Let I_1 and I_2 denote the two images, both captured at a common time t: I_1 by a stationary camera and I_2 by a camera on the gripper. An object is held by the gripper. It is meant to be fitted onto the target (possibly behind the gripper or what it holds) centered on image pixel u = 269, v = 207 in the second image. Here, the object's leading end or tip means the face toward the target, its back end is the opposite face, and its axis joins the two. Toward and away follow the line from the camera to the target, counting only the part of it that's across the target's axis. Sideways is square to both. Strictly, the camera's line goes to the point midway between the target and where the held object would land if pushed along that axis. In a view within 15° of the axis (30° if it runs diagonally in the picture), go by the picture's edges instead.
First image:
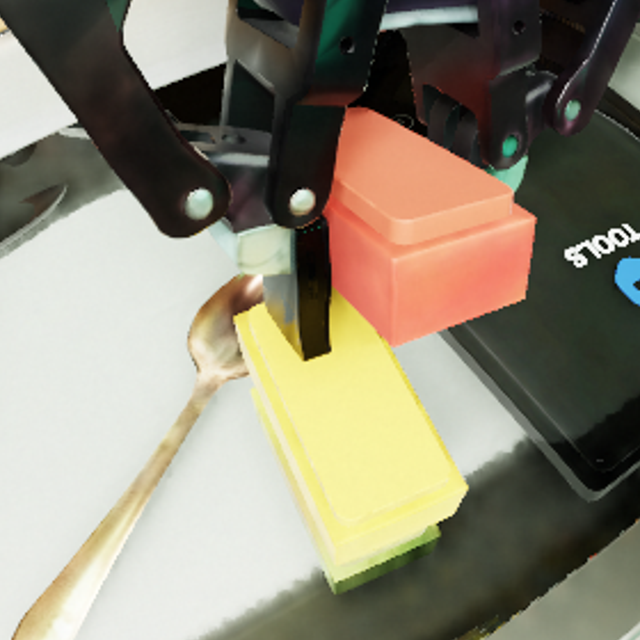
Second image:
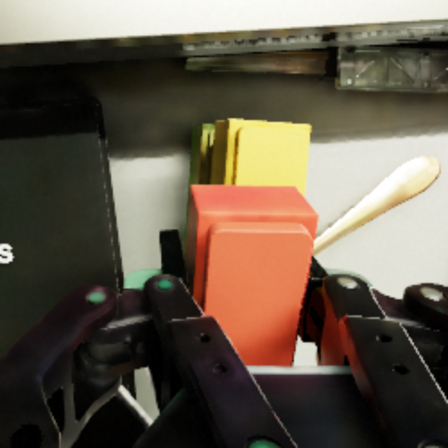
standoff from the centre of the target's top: 16.8 mm
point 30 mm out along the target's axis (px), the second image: (309, 221)
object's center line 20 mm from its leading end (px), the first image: (378, 168)

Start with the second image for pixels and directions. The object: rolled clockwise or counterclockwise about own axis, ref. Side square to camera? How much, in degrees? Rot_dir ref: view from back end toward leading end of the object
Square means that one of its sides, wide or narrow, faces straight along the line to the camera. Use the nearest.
clockwise, 20.3°
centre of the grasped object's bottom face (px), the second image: (233, 273)
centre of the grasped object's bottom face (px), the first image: (378, 249)
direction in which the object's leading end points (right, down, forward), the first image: [0.05, 0.75, 0.66]

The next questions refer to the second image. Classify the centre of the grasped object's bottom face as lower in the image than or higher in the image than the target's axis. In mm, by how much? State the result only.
lower, 26.0 mm

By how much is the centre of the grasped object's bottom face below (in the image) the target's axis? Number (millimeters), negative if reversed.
26.0
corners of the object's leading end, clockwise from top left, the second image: (190, 183), (296, 185), (271, 350), (180, 348)

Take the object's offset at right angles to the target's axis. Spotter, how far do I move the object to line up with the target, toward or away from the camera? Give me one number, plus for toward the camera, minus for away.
-6.7 mm

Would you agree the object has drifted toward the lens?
Yes
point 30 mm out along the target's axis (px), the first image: (345, 309)
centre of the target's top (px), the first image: (343, 386)
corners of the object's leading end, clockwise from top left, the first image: (259, 213), (369, 183), (526, 299), (392, 349)
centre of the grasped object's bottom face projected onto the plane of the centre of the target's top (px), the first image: (375, 294)

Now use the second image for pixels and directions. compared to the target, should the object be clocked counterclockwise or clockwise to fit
clockwise

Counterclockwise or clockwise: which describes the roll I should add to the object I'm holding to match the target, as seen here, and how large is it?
Clockwise, 4.3°.
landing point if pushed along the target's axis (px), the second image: (218, 260)
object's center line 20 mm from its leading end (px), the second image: (247, 314)

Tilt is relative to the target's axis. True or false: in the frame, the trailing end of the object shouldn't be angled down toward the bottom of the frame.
True

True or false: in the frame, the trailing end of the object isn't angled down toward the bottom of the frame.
False

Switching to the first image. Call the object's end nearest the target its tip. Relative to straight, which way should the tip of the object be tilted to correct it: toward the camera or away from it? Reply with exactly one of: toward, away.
away

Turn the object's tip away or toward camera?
away
